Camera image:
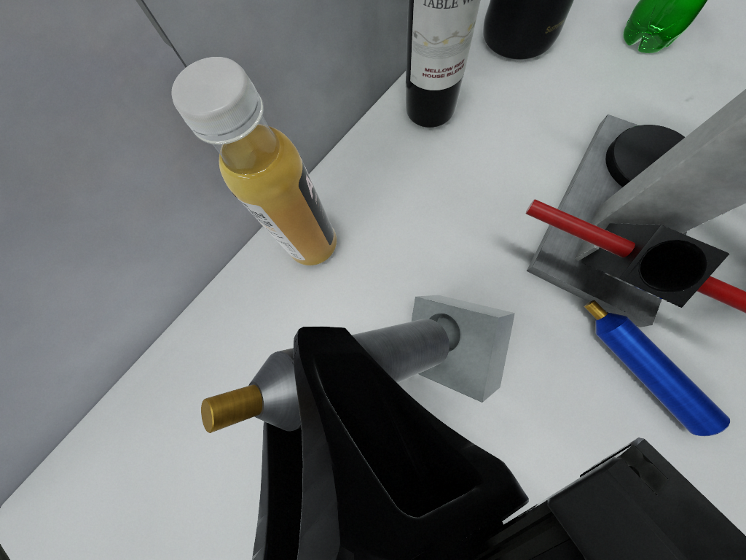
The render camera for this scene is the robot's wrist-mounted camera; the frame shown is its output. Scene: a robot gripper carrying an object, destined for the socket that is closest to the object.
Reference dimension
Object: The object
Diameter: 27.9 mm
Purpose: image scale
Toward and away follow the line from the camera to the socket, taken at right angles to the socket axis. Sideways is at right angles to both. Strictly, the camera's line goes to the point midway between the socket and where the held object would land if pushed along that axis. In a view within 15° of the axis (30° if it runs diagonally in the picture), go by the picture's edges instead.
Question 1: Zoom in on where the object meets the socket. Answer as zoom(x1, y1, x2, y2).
zoom(360, 270, 550, 460)
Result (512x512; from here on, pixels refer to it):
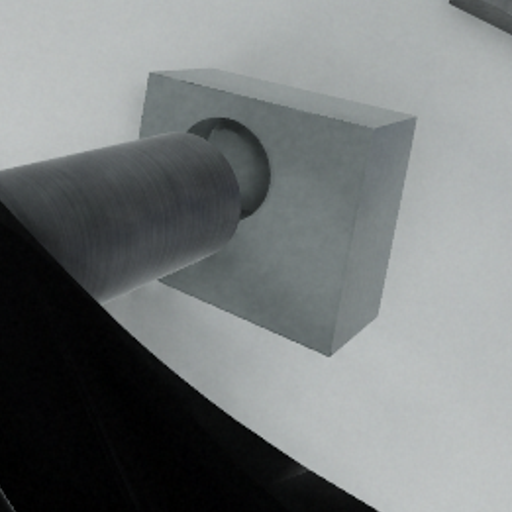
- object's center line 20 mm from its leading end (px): (135, 210)
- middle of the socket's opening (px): (220, 169)

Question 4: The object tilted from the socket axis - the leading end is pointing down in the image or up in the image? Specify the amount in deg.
1 degree up
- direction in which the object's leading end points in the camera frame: [0.68, -0.03, 0.74]
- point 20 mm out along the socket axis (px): (184, 179)

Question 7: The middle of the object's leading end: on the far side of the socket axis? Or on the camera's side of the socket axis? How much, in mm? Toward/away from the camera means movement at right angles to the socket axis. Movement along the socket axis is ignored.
13.6 mm to the camera's side

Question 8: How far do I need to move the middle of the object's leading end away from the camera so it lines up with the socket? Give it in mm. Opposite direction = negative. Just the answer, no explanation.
13.6
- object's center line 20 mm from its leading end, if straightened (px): (139, 207)
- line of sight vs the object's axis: 34 degrees
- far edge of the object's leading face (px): (139, 206)
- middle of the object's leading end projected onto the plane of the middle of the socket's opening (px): (268, 168)

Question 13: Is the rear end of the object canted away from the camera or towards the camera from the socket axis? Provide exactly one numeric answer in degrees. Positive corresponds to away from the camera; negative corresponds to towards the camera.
3

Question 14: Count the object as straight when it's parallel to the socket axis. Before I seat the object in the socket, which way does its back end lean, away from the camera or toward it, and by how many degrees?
Away from the camera, by 3 degrees.
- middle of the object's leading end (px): (187, 193)
